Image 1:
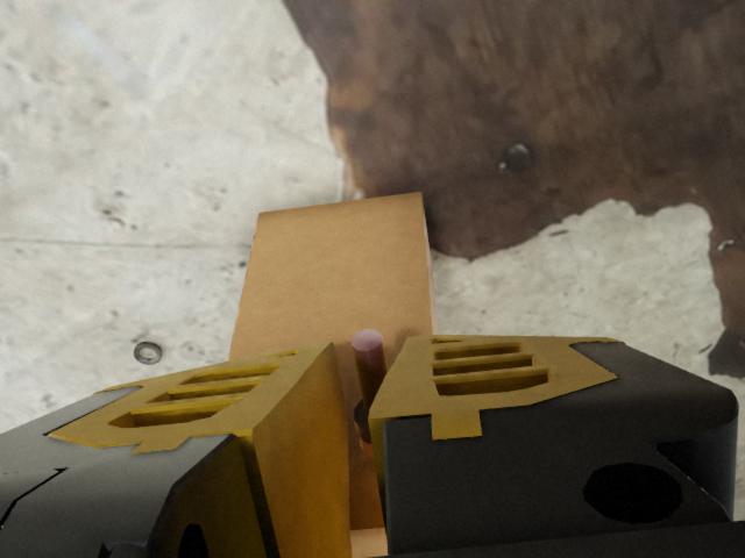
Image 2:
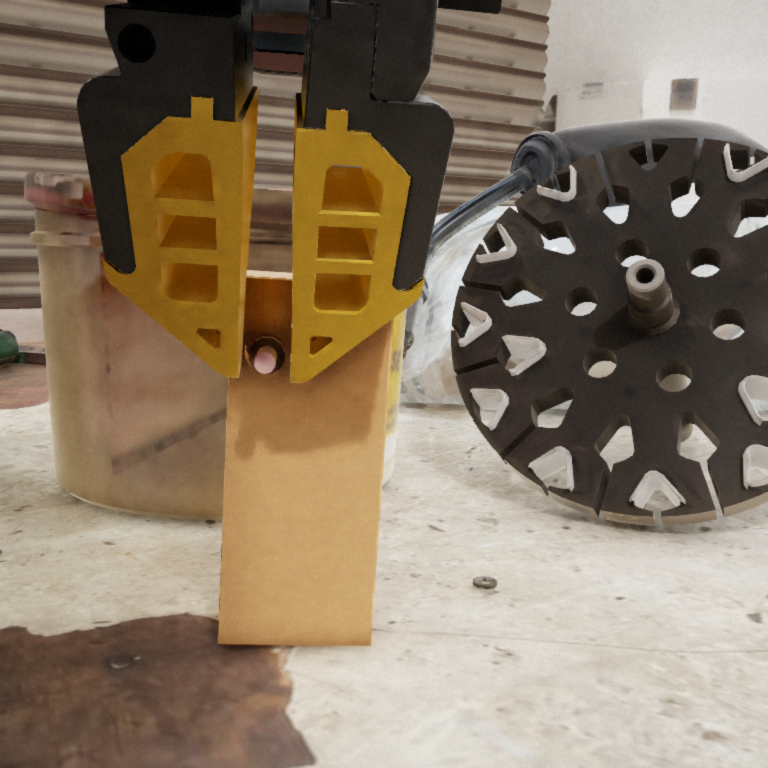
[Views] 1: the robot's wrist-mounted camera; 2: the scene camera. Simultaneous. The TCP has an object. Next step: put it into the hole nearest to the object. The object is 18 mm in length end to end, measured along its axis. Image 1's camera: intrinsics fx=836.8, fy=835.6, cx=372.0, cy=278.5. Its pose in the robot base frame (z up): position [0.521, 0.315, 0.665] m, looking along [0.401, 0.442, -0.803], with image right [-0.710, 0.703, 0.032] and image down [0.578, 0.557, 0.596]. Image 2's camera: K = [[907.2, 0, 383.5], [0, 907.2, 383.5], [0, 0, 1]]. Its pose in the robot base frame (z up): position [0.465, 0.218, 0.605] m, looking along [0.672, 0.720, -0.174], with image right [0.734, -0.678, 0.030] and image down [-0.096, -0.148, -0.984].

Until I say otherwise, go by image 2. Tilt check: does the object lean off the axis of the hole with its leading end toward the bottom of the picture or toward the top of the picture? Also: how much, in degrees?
Down, 2.5 degrees
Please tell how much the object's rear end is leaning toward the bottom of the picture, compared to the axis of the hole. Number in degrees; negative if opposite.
-2.5
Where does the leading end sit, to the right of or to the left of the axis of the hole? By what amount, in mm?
Right, 0.5 mm
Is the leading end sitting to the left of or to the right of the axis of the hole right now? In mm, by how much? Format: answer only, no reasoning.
Right, 0.5 mm
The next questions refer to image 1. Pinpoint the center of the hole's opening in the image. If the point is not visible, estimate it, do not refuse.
(388, 436)
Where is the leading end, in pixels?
(382, 424)
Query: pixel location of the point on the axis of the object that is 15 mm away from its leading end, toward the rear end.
(368, 356)
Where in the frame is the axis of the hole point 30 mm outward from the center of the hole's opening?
(357, 285)
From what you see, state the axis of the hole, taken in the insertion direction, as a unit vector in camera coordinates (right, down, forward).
[0.15, 0.79, 0.59]
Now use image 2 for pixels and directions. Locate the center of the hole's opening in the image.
(264, 352)
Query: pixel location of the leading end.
(267, 354)
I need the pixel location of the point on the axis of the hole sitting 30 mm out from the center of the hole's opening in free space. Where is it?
(263, 373)
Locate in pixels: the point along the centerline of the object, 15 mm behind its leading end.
(266, 361)
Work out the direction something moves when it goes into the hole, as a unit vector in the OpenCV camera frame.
[-0.12, -0.18, 0.98]
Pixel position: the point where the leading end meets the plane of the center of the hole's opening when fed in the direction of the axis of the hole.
(267, 352)
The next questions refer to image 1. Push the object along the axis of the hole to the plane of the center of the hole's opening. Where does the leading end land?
(385, 436)
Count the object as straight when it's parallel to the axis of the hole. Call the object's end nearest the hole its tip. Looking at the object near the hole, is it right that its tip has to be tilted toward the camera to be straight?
Yes
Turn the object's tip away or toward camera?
toward
